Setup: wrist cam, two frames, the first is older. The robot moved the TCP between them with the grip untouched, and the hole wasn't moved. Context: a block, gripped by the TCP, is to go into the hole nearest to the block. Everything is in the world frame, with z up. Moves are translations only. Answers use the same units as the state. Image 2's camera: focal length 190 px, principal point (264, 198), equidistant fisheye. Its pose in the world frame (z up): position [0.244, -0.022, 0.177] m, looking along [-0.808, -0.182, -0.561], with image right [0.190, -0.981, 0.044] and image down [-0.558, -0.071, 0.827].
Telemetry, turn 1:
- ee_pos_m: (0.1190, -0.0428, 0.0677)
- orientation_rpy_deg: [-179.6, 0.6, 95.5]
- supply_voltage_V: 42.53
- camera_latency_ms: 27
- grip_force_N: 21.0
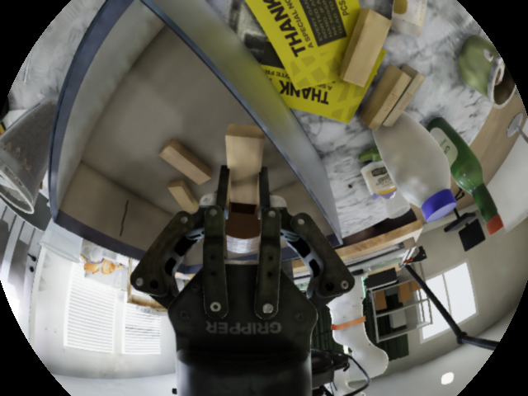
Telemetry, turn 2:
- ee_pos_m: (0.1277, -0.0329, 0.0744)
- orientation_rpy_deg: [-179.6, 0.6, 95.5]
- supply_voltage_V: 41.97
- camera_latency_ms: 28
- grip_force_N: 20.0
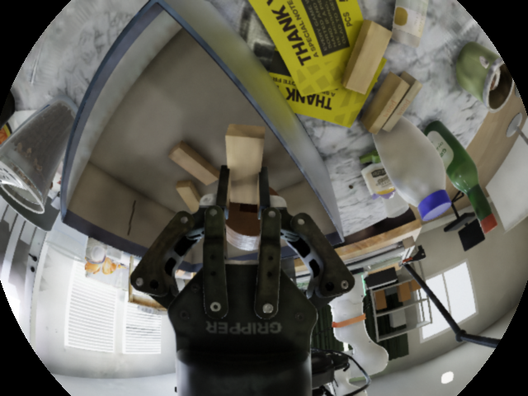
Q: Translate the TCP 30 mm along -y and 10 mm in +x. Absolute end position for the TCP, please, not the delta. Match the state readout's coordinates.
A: (0.1377, -0.0629, 0.0744)
